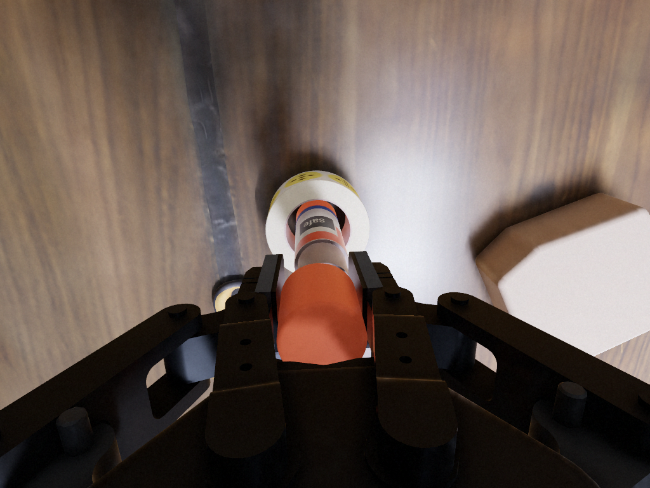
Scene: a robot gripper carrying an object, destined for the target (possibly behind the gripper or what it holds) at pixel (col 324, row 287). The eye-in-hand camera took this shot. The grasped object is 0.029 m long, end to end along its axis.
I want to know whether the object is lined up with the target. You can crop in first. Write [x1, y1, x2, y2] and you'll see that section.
[210, 210, 410, 410]
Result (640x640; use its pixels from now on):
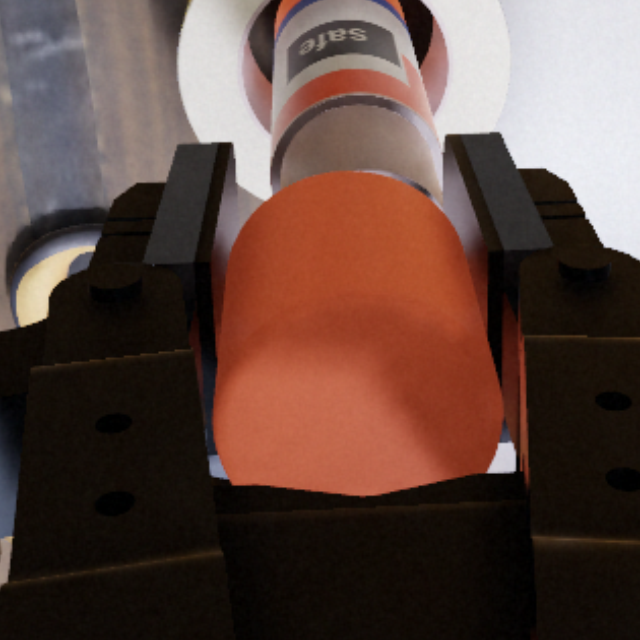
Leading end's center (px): [347, 282]
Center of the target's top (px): [366, 248]
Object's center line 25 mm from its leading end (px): [357, 406]
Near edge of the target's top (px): [358, 169]
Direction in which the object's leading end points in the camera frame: [-0.05, -0.34, 0.94]
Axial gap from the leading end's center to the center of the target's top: 30 mm
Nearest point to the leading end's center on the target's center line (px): [381, 371]
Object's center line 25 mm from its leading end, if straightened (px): [358, 414]
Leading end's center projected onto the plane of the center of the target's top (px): [337, 170]
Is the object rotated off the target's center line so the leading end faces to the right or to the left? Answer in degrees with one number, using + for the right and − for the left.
0.1
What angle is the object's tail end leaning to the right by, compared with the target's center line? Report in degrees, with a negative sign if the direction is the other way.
-0.1
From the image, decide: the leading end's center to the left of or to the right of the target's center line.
Left
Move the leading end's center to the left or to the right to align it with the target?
Right
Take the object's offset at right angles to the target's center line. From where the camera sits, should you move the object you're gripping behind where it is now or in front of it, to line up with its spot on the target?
Behind
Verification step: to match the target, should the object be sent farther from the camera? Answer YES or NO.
YES
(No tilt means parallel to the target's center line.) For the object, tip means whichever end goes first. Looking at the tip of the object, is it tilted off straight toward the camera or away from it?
Away
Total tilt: 2.1 degrees
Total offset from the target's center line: 12 mm
